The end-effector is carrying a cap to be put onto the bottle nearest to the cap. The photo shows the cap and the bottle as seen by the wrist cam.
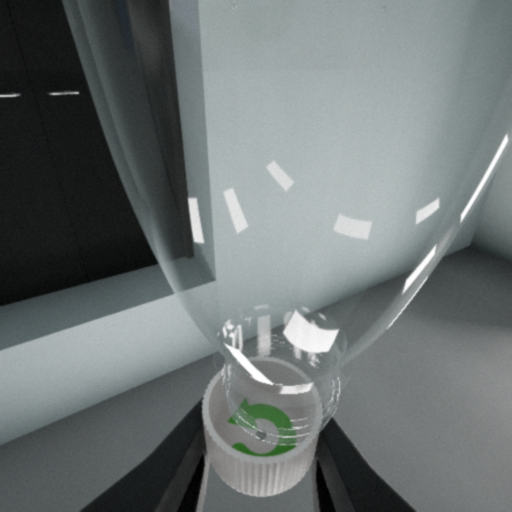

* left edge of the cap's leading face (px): (202, 397)
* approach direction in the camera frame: [0.00, -0.87, -0.50]
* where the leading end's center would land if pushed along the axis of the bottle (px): (262, 397)
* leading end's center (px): (262, 402)
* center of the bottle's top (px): (279, 395)
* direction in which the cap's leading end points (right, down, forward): [0.02, -0.85, -0.52]
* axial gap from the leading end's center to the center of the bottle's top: 2 mm
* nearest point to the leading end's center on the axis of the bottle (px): (279, 400)
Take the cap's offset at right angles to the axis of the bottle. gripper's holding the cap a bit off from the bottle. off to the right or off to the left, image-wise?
to the left
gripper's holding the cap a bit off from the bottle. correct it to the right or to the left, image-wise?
to the right
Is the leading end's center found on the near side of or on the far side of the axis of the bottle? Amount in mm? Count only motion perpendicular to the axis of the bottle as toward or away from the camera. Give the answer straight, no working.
1 mm to the near side
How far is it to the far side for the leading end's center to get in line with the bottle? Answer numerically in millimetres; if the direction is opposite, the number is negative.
1
